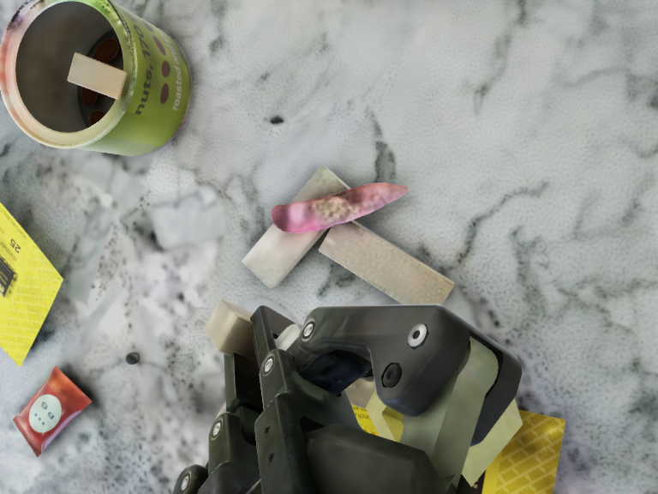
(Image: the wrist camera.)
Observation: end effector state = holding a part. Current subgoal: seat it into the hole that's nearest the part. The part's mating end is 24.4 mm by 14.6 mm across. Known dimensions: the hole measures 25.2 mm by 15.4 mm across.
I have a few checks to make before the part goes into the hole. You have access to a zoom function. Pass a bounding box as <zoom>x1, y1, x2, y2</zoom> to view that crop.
<zoom>130, 114, 510, 494</zoom>
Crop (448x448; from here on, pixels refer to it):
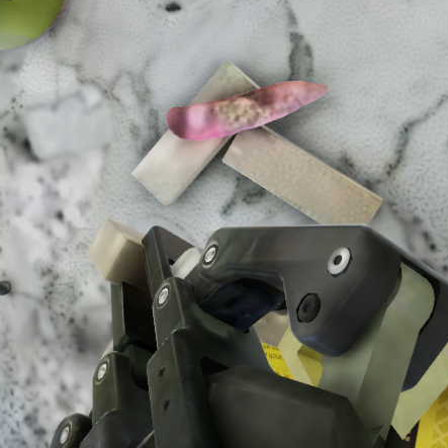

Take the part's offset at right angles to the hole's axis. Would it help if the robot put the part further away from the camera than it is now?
Yes

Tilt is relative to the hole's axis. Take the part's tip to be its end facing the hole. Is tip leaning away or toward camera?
away

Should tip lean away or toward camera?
toward

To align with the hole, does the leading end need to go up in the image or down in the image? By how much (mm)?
Down, 8.1 mm

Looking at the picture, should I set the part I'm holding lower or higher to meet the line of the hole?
lower

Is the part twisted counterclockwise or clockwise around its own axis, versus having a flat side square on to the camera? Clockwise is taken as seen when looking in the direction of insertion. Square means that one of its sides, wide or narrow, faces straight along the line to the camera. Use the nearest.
Clockwise

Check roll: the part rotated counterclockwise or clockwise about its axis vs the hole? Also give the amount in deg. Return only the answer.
Counterclockwise, 14.3 degrees
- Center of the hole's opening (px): [317, 359]
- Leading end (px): [270, 317]
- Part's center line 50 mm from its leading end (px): [167, 273]
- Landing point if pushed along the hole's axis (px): [326, 341]
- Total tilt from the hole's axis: 5.6 degrees
